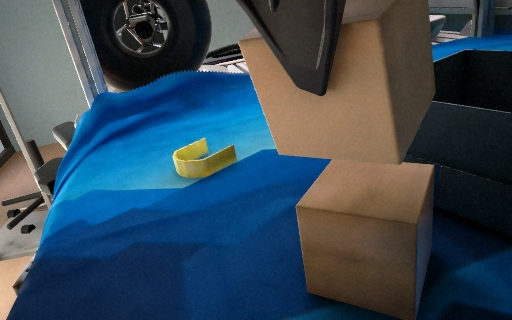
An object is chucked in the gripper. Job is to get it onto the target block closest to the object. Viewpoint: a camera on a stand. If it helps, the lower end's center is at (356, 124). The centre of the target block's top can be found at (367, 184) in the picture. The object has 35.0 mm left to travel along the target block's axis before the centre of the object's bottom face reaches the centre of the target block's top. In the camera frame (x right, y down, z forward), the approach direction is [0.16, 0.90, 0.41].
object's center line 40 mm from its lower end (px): (340, 48)
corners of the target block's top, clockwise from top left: (333, 156), (435, 164), (417, 225), (294, 205)
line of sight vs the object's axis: 60°
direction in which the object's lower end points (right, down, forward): [0.32, 0.79, 0.51]
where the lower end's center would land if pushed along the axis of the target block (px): (360, 185)
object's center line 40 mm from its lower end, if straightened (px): (352, 41)

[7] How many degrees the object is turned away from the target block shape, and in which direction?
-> 6° clockwise

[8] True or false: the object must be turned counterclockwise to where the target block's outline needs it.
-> True

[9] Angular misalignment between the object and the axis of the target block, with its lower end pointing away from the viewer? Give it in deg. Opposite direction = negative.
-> +10

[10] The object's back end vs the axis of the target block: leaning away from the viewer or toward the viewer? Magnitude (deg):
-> toward, 10°

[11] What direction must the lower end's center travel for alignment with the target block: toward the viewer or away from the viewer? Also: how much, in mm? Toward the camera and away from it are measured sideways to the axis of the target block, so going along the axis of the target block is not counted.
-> away, 1.3 mm

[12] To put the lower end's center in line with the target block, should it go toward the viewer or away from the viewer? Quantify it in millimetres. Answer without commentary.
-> away, 1.3 mm

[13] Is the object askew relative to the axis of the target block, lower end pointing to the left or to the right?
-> right

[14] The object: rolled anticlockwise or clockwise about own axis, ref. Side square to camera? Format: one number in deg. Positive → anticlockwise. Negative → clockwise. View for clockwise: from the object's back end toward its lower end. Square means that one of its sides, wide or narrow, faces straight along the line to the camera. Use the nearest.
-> -27
